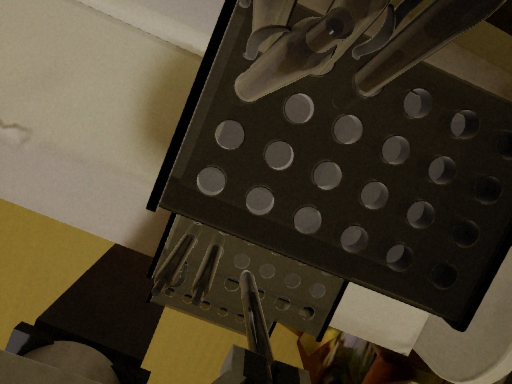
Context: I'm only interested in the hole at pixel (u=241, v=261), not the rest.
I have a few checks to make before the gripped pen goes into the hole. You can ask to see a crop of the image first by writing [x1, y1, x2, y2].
[190, 240, 290, 340]
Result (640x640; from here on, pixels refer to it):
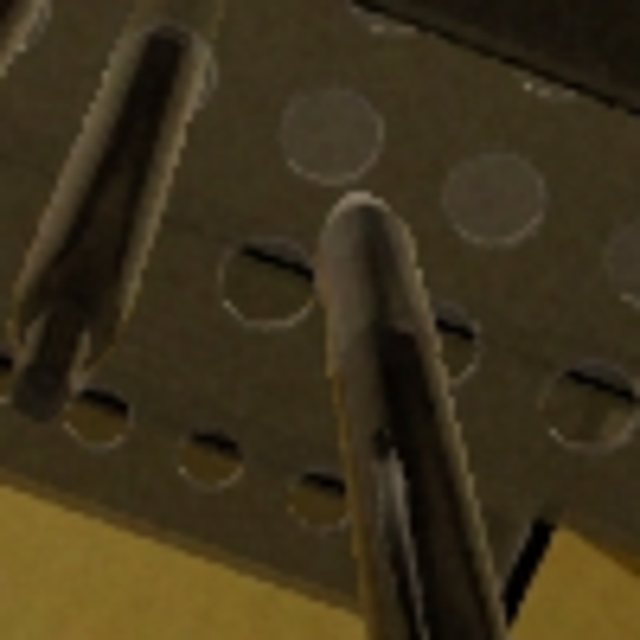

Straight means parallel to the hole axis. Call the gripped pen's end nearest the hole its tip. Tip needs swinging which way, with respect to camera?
Toward the camera.

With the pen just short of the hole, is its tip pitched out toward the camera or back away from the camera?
Back away from the camera

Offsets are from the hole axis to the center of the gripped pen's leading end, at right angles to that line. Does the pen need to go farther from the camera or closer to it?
Closer to the camera, by 8 mm.
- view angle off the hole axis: 18.7°
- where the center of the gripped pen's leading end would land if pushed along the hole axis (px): [356, 202]
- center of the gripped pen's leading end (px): [356, 204]

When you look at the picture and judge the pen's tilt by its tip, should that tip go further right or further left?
The tip should go further right.
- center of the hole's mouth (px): [331, 138]
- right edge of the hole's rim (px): [379, 135]
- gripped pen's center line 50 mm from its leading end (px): [386, 363]
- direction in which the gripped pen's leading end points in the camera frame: [-0.08, -0.11, 0.99]
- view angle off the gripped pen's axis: 17.7°

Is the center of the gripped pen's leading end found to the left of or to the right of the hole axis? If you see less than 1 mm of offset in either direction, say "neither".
right

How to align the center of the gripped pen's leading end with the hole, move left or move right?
left
